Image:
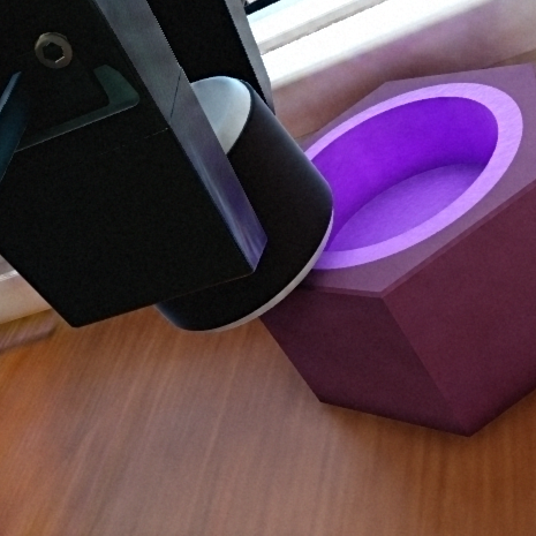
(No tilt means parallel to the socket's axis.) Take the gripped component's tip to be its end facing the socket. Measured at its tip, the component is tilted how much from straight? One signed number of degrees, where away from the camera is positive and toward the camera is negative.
+2°

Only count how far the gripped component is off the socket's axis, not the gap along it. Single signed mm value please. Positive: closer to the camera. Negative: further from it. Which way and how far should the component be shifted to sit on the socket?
-7.9

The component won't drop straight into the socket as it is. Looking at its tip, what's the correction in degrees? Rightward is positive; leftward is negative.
-6°

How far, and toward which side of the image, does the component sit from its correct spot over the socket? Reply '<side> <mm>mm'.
left 24.9mm
